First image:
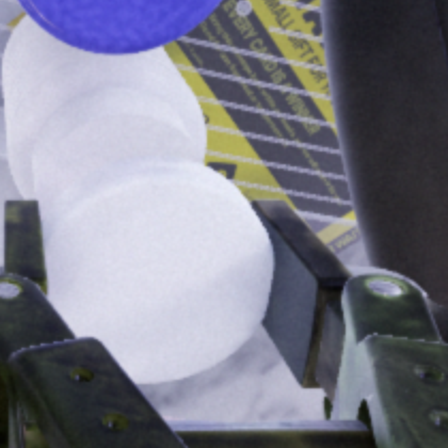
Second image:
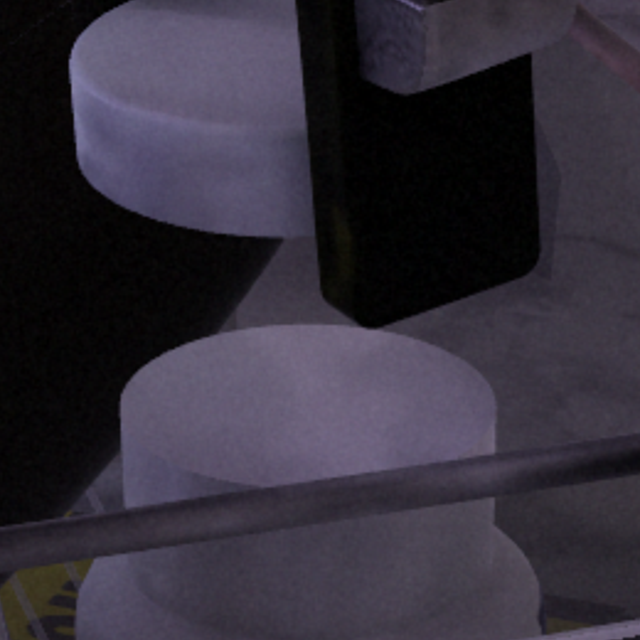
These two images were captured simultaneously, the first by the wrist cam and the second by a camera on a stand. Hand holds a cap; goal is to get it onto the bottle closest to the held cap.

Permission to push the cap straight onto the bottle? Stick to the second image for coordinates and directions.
Yes. It's lined up and straight, so guide it straight on.
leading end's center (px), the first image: (145, 259)
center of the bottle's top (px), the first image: (121, 192)
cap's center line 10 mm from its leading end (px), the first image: (154, 285)
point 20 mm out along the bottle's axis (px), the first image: (136, 236)
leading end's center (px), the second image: (302, 145)
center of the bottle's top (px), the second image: (308, 401)
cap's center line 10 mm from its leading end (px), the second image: (299, 55)
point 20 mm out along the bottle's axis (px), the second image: (307, 230)
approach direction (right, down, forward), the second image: [0.00, 0.90, 0.43]
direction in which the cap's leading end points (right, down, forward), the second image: [0.02, 0.89, 0.46]
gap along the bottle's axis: 29.6 mm
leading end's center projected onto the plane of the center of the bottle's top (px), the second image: (304, 401)
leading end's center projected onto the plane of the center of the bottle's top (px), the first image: (122, 191)
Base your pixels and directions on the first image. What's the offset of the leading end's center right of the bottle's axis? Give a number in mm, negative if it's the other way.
0.2
